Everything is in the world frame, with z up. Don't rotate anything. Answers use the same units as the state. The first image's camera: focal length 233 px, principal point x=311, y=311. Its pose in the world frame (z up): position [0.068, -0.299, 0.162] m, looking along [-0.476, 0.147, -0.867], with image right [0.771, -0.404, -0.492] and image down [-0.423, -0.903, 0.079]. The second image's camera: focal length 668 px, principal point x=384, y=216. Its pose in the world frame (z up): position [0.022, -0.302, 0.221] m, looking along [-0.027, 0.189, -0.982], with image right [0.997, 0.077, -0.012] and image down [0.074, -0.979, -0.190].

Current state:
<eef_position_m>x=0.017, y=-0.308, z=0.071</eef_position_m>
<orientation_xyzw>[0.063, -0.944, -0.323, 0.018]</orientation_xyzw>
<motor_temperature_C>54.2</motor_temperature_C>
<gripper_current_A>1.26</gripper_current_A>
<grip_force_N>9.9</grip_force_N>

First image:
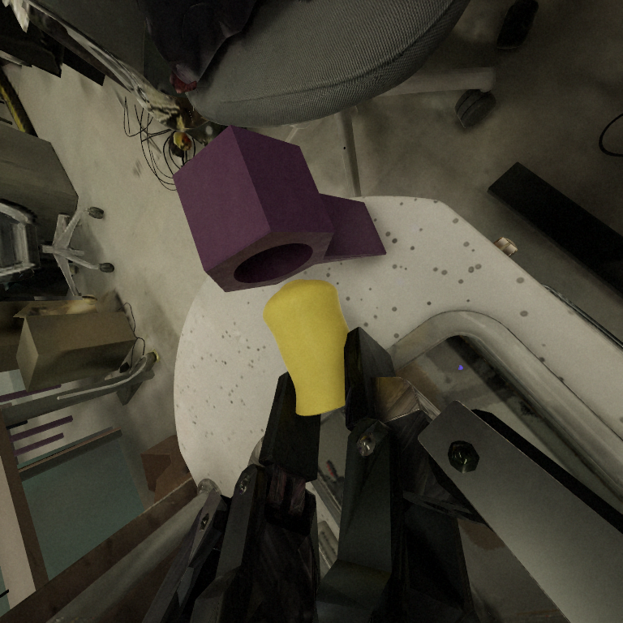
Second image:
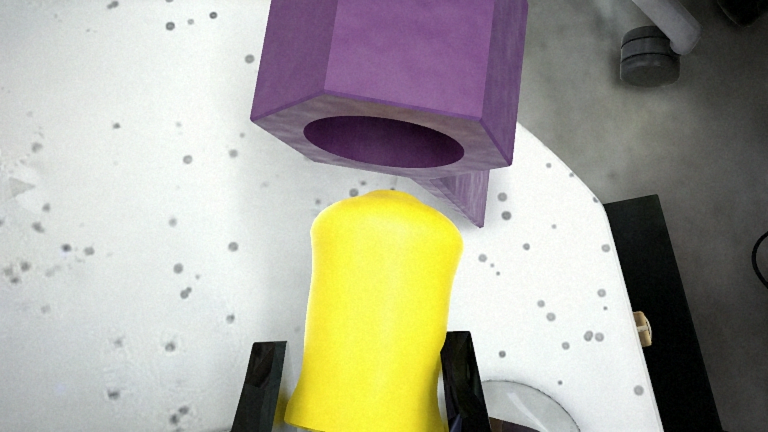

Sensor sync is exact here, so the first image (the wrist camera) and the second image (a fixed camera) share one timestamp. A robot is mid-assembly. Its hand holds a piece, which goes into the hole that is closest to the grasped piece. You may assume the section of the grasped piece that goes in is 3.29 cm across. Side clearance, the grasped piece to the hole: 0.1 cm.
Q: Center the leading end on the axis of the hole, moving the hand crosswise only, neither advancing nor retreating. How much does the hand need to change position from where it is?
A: x=-0.003, y=0.000, z=0.003
